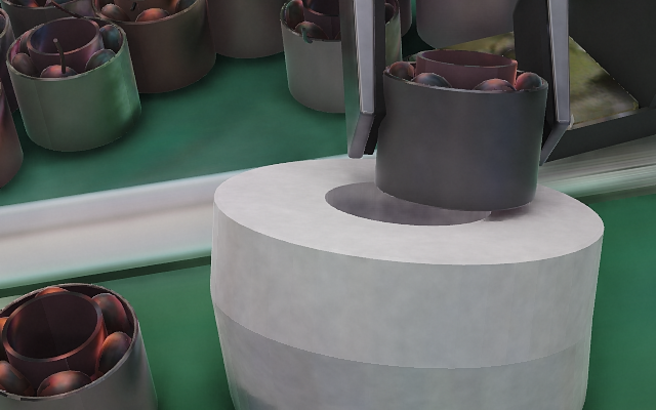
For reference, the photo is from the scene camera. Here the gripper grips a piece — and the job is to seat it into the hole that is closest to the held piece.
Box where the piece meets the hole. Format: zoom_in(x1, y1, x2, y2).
zoom_in(256, 0, 656, 400)
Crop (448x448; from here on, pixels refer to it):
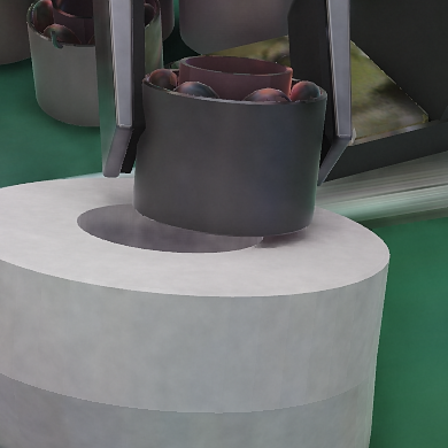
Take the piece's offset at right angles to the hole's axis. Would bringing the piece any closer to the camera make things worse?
No
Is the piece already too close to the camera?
No
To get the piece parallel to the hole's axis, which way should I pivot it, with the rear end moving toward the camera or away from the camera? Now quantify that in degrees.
1 degree away
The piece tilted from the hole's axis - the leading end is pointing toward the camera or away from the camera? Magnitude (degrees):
1 degree away
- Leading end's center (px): (221, 211)
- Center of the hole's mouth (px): (169, 226)
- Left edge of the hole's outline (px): (76, 218)
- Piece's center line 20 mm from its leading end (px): (229, 133)
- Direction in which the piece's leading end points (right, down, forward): [-0.06, 0.96, 0.28]
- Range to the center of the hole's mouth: 33.6 cm
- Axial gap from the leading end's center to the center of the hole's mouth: 3 mm
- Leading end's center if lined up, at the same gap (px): (170, 216)
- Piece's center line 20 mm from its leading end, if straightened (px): (229, 133)
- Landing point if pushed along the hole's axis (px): (221, 221)
